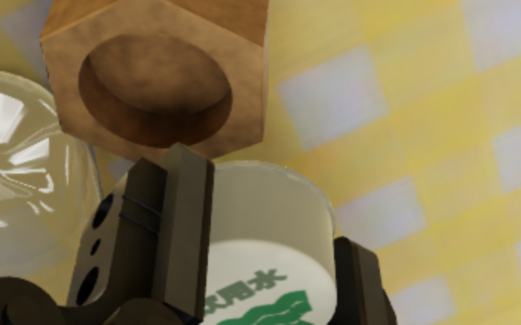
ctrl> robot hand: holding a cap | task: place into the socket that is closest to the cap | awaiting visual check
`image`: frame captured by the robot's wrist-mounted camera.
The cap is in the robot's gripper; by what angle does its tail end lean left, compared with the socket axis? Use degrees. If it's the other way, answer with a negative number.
-2

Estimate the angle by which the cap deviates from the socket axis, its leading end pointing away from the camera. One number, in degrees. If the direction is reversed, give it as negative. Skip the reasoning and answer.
4

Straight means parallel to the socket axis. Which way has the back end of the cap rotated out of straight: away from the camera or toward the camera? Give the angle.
Toward the camera, 4°

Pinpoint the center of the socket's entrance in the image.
(155, 94)

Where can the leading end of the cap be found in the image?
(249, 221)

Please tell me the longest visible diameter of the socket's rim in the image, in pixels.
156

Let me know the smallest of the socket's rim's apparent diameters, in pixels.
113

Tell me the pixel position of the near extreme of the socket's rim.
(161, 33)

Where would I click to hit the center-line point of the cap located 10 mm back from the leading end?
(247, 263)

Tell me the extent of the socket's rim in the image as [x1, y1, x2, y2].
[78, 32, 232, 148]

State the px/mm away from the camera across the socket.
3.5

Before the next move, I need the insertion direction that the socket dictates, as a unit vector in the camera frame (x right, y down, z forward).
[0.12, -0.76, 0.64]

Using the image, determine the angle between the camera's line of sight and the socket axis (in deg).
44

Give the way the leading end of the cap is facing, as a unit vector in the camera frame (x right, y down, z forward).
[0.08, -0.72, 0.69]

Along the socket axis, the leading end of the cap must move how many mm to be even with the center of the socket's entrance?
31 mm

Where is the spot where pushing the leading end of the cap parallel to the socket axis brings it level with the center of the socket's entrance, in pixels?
(262, 105)

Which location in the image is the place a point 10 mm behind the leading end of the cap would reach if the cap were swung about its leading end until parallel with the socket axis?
(244, 265)
